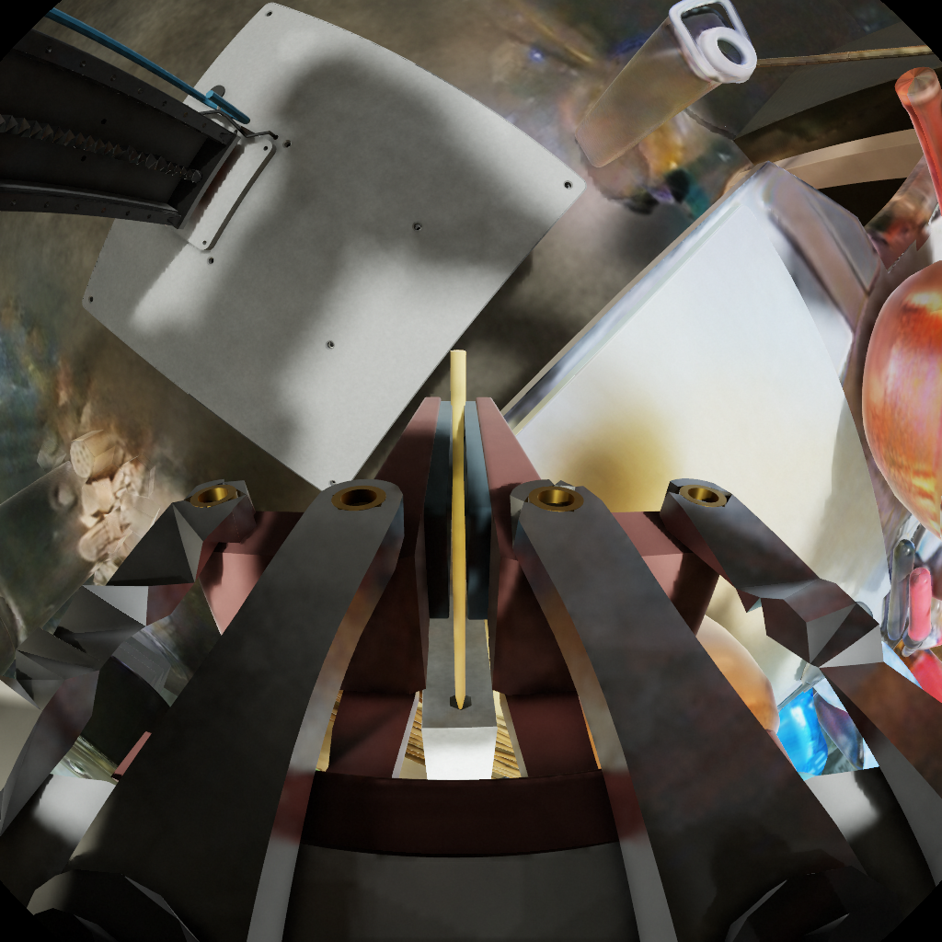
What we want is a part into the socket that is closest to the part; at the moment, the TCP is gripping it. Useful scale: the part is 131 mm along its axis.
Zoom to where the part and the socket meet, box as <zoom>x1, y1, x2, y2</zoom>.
<zoom>410, 650, 510, 750</zoom>
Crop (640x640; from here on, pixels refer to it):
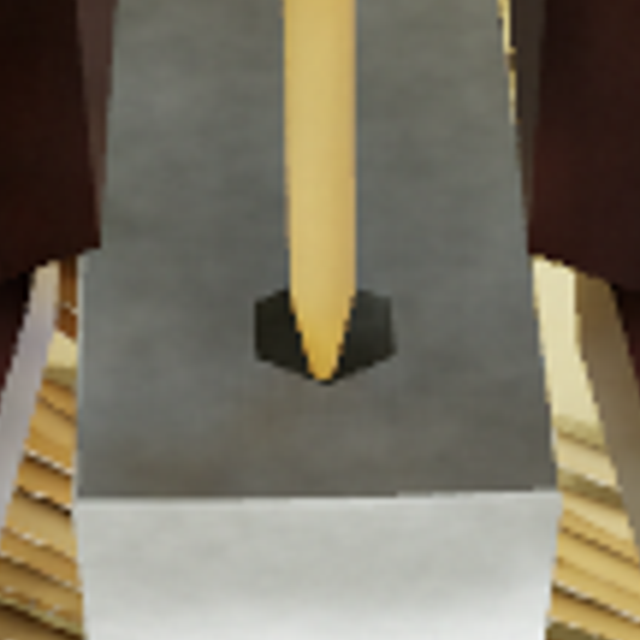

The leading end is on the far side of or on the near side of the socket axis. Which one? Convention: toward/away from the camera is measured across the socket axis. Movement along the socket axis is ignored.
Near side

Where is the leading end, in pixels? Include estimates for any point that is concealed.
(322, 369)

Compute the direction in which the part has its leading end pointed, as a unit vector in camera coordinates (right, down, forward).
[-0.01, 0.92, 0.38]

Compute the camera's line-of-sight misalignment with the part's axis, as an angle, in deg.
36 degrees

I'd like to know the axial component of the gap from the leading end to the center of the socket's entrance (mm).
2 mm

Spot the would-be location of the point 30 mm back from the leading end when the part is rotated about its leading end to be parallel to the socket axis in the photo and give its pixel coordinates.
(326, 54)

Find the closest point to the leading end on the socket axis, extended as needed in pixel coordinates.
(324, 307)

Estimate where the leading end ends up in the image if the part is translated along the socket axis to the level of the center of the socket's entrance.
(322, 391)
